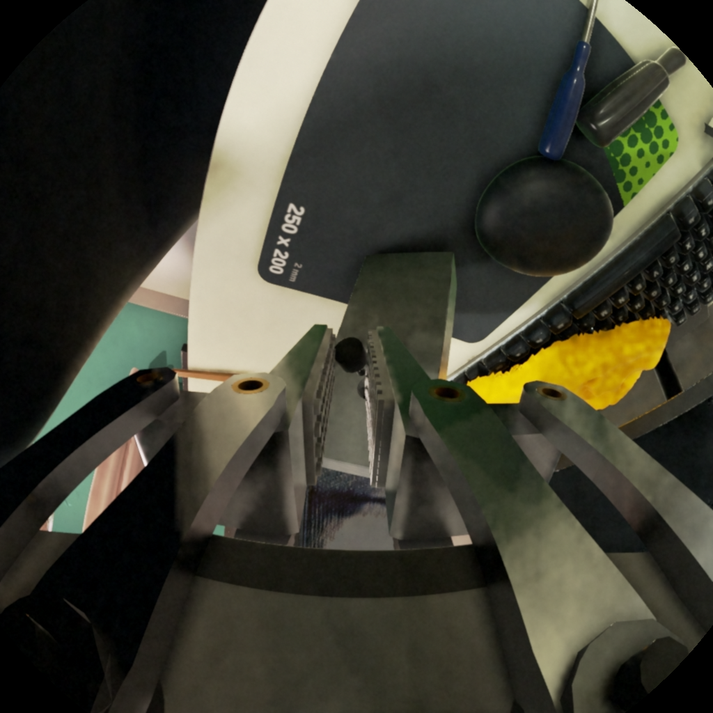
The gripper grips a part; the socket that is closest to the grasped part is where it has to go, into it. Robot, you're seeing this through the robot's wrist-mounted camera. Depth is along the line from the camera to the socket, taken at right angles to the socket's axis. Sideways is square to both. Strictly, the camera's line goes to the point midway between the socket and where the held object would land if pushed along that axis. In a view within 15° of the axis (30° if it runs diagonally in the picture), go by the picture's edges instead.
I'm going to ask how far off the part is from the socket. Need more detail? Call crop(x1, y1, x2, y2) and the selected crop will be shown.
crop(320, 320, 450, 450)
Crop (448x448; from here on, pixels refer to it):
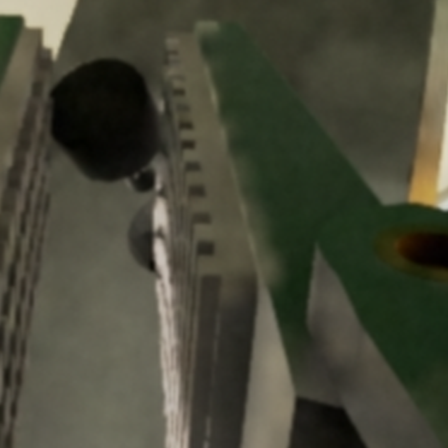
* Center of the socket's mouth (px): (171, 231)
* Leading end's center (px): (144, 181)
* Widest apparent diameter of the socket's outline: 93 px
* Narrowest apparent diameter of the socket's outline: 78 px
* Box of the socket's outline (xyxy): [127, 190, 217, 274]
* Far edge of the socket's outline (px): (151, 198)
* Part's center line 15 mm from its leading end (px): (97, 106)
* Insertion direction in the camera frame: [0.30, 0.53, 0.79]

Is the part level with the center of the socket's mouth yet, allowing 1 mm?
No
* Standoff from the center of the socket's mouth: 19.8 mm
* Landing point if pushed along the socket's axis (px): (190, 259)

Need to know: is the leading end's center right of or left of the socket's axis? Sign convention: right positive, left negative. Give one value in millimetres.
0.2

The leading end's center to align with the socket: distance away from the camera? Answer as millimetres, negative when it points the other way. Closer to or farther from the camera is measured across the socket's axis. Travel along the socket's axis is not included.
4.8

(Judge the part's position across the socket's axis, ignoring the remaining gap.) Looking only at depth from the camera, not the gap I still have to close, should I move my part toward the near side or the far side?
Toward the far side.

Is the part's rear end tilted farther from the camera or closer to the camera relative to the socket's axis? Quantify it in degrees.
Farther, 1 degree

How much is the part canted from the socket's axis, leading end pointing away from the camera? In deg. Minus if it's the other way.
-1
